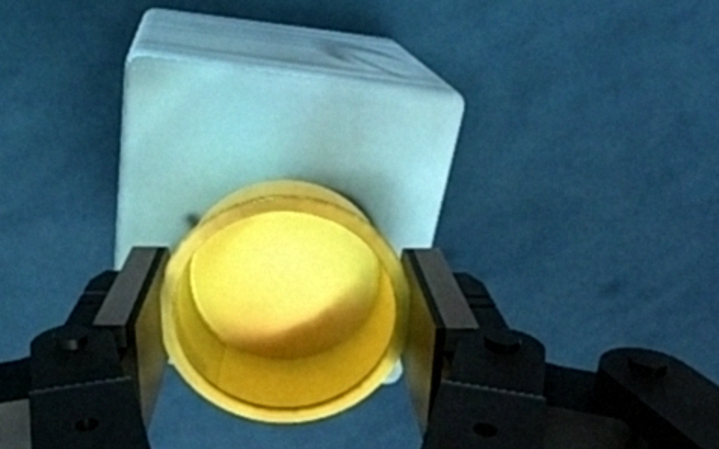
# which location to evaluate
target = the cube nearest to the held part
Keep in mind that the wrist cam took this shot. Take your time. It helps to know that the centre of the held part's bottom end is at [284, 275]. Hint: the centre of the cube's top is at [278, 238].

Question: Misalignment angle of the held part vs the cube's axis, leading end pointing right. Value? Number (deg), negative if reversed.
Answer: 5

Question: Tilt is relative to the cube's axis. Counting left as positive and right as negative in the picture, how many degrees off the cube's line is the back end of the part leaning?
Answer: 5°

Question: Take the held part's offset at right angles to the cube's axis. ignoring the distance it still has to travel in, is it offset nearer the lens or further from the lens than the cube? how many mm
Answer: further from the lens, 3.3 mm

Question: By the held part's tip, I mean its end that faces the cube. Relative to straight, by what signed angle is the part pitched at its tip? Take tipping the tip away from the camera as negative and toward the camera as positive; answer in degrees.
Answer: -2°

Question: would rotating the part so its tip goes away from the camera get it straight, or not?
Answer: no

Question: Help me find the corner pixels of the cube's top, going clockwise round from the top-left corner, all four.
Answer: [128, 52], [470, 95], [398, 386], [108, 364]

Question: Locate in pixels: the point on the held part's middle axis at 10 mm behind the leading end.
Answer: [284, 296]

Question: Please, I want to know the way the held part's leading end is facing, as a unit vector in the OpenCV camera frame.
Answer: [0.03, -0.43, 0.90]

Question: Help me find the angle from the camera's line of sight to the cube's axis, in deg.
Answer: 23

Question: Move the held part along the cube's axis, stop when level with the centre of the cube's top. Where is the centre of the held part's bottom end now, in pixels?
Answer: [278, 252]
